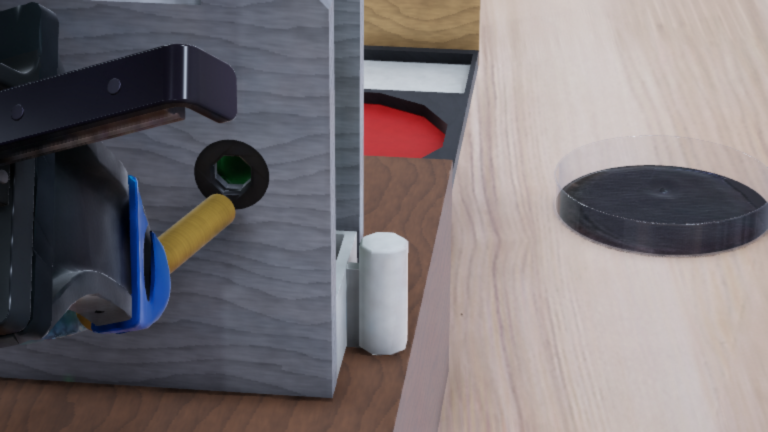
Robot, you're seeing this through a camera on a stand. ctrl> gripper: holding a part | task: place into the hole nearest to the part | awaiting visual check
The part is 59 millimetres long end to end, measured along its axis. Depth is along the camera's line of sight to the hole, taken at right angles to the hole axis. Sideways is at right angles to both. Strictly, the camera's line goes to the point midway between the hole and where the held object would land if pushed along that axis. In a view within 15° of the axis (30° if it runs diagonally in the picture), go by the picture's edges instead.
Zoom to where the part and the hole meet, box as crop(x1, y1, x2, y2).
crop(130, 130, 300, 300)
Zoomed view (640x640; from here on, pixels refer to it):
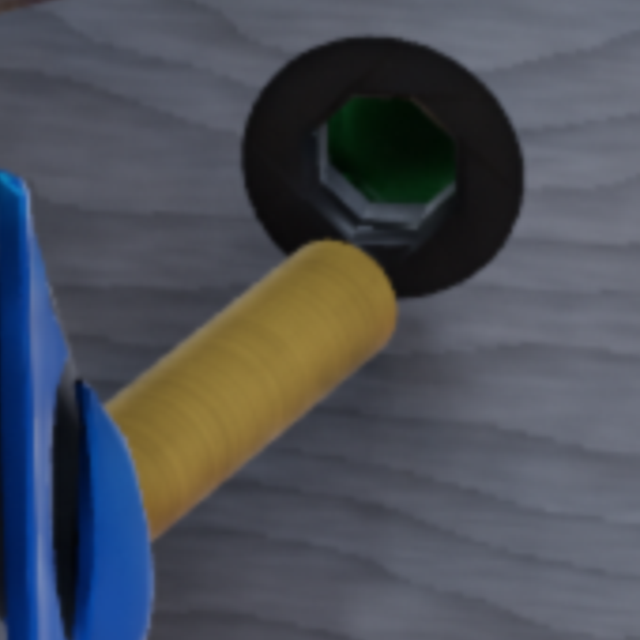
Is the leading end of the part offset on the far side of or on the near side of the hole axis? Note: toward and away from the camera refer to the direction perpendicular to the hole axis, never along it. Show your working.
Leading end at (343, 297), hole at (384, 167)
Gap along the axis ≈ 9.3 mm
Pushed straight in, it lands at (374, 234)
Its miss has a component of 64.2 px to the far side
Scale that way ≈ 14.16 px/mm
Offset = 64.2 / 14.16 = 4.5 mm
Answer: far side
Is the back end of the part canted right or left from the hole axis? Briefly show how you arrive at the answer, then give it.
Leading end at (343, 297)
20 mm back along its center line: (190, 421)
If it were straight, that would be at (271, 438)
The difference has a component of 79.9 px left
At about 16.87 px/mm, that's 79.9 / 16.87 = 4.7 mm
Its back end leans asin(4.7 / 20) = 14° that way, so its leading end points right
Answer: left
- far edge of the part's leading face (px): (320, 345)
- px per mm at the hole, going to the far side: 14.2
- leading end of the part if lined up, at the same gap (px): (353, 229)
